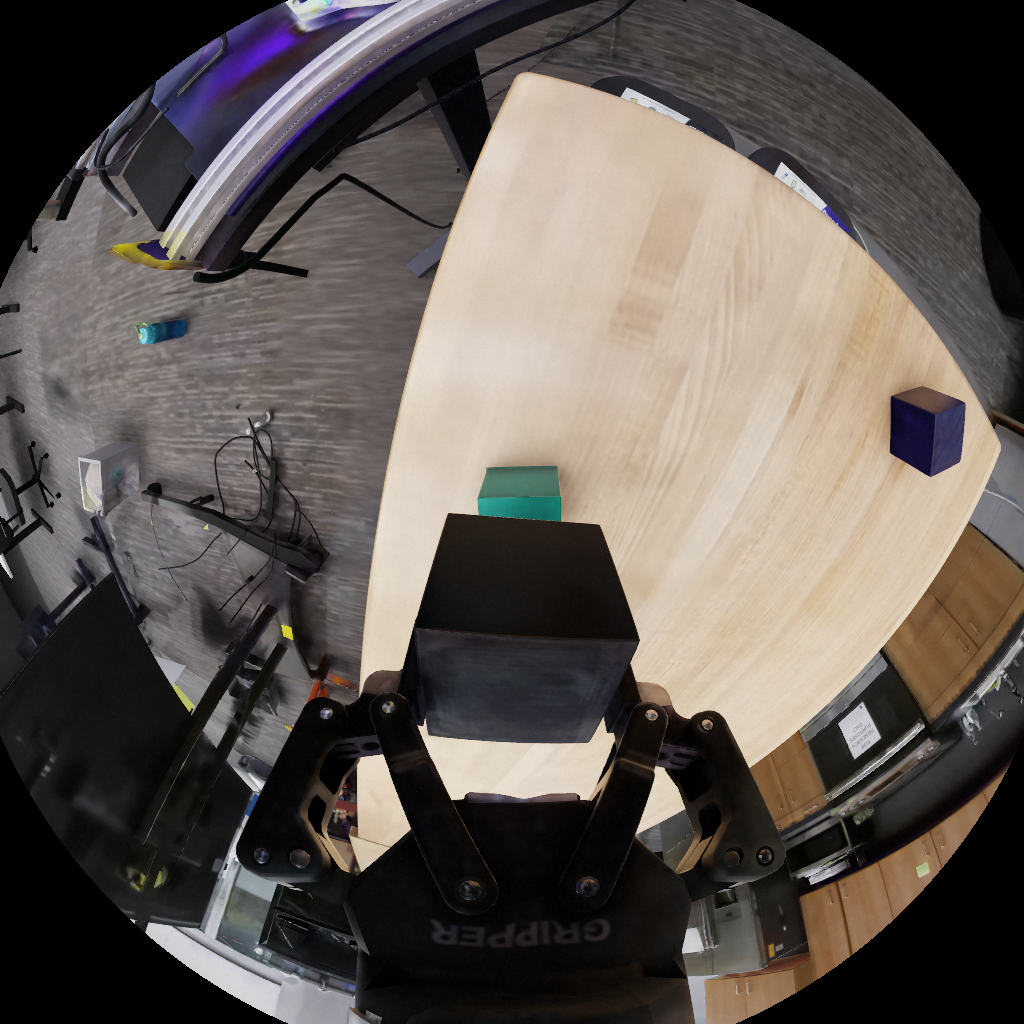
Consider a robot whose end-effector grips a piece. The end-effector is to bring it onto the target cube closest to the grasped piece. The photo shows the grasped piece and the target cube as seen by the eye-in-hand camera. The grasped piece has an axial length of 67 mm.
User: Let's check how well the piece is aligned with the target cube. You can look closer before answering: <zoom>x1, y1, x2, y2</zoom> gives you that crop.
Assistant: <zoom>310, 450, 650, 790</zoom>
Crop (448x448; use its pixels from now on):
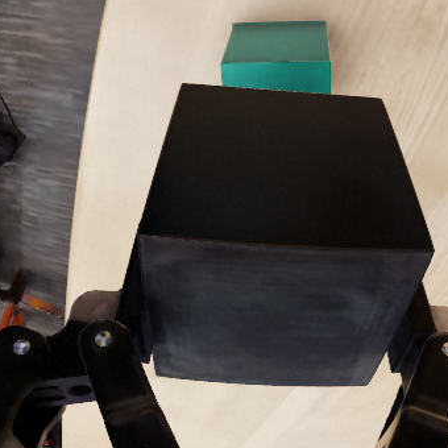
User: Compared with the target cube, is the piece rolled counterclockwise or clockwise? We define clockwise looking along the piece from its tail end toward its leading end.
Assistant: Clockwise
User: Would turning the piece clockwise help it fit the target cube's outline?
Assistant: No.
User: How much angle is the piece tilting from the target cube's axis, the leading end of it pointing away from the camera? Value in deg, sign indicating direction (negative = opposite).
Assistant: -1
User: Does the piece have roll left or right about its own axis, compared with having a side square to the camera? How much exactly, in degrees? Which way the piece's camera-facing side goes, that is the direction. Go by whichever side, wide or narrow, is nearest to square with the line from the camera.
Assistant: Right, 6°
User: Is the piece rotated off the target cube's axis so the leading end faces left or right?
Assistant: Left
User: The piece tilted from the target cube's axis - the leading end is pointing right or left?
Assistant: Left
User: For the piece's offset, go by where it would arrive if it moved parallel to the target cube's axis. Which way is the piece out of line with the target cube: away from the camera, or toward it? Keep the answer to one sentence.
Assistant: It is out of line away from the camera.
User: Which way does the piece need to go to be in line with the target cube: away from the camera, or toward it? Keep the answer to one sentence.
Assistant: It needs to go toward the camera.
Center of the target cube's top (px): [277, 112]
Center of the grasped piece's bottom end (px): [273, 169]
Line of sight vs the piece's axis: 39°
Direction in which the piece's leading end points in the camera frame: [0.00, -0.49, 0.87]
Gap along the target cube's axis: 35.5 mm
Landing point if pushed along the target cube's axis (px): [278, 117]
